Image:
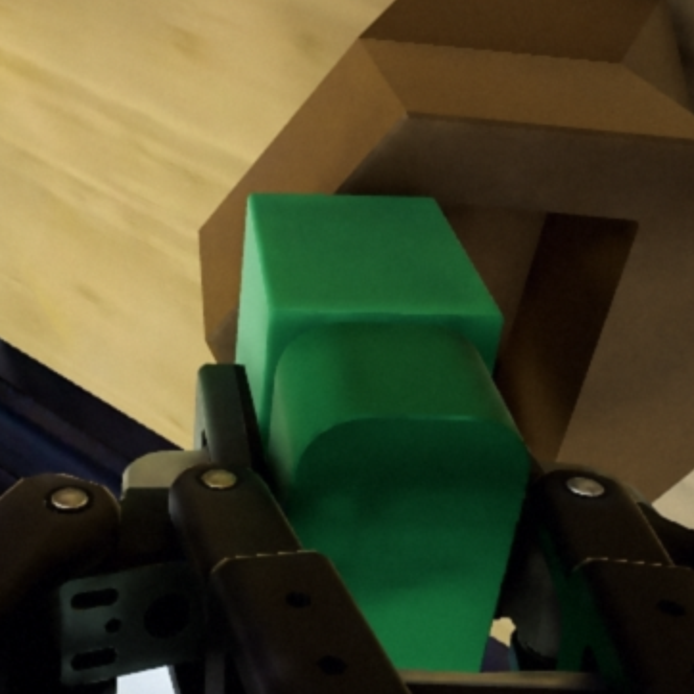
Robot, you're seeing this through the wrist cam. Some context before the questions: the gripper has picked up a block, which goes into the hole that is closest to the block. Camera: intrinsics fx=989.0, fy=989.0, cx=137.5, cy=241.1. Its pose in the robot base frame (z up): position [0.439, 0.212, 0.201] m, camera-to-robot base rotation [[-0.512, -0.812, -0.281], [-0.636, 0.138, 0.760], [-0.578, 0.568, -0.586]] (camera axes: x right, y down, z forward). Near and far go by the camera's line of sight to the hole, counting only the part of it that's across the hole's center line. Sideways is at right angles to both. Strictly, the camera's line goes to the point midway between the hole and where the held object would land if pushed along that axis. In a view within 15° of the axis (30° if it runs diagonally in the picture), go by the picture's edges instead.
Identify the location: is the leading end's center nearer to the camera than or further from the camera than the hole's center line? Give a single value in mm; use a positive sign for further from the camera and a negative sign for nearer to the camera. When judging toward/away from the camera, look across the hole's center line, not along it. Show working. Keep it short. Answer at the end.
Leading end at (322, 353), hole at (498, 369)
Gap along the axis ≈ 2.8 mm
Pushed straight in, it lands at (320, 345)
Its miss has a component of 81.2 px nearer to the camera
Scale that way ≈ 4.53 px/mm
Offset = 81.2 / 4.53 = 17.9 mm
=> -17.9
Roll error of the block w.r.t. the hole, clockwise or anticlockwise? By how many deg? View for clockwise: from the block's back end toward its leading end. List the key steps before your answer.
Across its leading end, its midline runs from (236, 351) to (409, 356)
Matched to the hole, that would run from (236, 345) to (408, 361)
So it's rolled about 4° anticlockwise
=> Anticlockwise, 4 degrees
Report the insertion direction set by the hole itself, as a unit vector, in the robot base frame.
[0.09, 0.60, -0.79]
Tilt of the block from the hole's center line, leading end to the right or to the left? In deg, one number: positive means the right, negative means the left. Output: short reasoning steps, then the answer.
Leading end at (322, 353)
50 mm back along its center line: (375, 558)
If it were straight, that would be at (374, 555)
The difference has a component of 0.1 px to the left
At about 7.41 px/mm, that's 0.1 / 7.41 = 0.0 mm
Its back end leans asin(0.0 / 50) = 0° that way
=> 0
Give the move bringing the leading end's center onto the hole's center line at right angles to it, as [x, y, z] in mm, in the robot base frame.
[-20.9, -19.4, -17.2]
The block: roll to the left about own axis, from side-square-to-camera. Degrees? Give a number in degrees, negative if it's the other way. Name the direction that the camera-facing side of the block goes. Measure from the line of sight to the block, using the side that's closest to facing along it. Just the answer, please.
-18
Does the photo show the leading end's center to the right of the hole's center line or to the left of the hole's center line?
Left
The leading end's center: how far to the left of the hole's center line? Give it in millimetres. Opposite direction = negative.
28.2
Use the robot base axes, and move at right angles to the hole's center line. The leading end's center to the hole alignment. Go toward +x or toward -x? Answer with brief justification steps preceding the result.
Move to the right ≈ 28.2 mm, along [-0.11, -0.79, -0.61]
Move further from the camera ≈ 17.9 mm, along [-0.99, 0.15, -0.01]
x: 28.2 × -0.11 + 17.9 × -0.99 = -20.8 mm
=> -x
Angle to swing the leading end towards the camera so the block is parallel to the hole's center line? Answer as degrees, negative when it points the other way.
-1
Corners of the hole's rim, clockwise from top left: (452, 202), (640, 220), (538, 511), (376, 496)
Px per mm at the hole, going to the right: 5.6
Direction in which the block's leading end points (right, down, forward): [0.02, -0.45, 0.89]
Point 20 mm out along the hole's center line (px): (534, 436)
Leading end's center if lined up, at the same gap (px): (503, 377)
